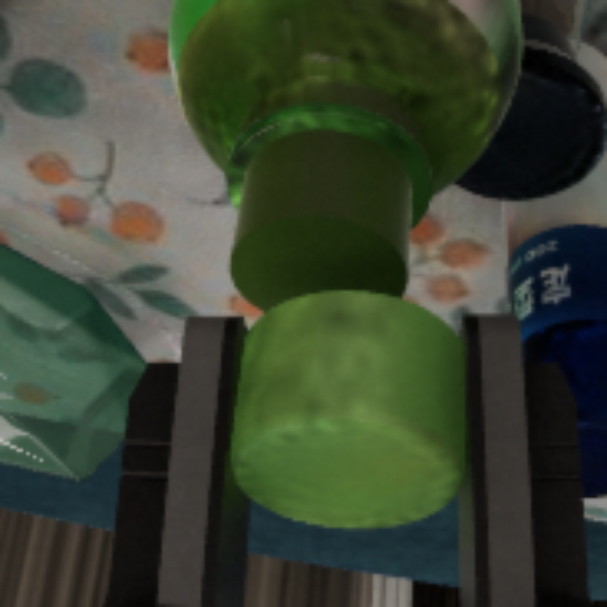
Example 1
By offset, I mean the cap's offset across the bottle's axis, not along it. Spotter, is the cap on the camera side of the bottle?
Yes

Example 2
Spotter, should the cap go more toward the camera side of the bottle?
No

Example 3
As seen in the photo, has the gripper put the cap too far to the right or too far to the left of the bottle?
It has put it too far to the right.

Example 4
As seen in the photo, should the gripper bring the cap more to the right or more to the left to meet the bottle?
It should bring it more to the left.
